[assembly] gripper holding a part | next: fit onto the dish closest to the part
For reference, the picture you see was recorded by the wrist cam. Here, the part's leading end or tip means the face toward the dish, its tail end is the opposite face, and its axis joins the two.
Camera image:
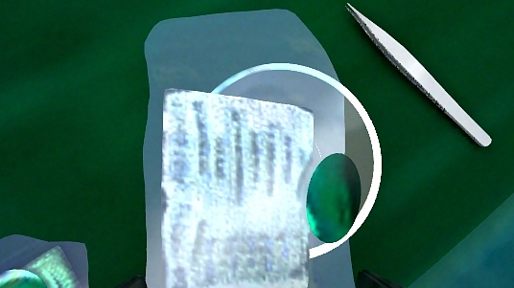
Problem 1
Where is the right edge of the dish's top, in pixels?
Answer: (382, 153)

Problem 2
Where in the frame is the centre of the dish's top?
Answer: (282, 153)

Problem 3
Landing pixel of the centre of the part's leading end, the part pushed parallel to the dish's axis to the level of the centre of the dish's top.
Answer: (249, 159)

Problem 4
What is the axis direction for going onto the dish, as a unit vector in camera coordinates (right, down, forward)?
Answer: [-0.01, 0.24, 0.97]

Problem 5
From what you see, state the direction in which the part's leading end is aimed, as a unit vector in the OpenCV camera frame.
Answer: [-0.02, 0.23, 0.97]

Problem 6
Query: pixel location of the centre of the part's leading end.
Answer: (249, 158)

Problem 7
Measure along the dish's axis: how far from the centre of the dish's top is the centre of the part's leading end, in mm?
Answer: Unclear from nearly end-on: roughly 0 to 5 mm. A side view would help.

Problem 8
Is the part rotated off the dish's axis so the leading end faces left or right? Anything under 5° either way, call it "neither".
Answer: neither

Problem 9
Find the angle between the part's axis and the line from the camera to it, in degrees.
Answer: 5°

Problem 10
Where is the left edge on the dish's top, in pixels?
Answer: (182, 153)

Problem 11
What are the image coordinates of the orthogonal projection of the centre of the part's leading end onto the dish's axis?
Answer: (283, 153)

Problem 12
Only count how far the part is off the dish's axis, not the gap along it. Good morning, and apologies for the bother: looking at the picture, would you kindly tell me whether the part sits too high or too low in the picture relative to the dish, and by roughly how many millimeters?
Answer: Too low, by 2.1 mm

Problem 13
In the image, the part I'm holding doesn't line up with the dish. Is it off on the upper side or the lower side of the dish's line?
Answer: lower
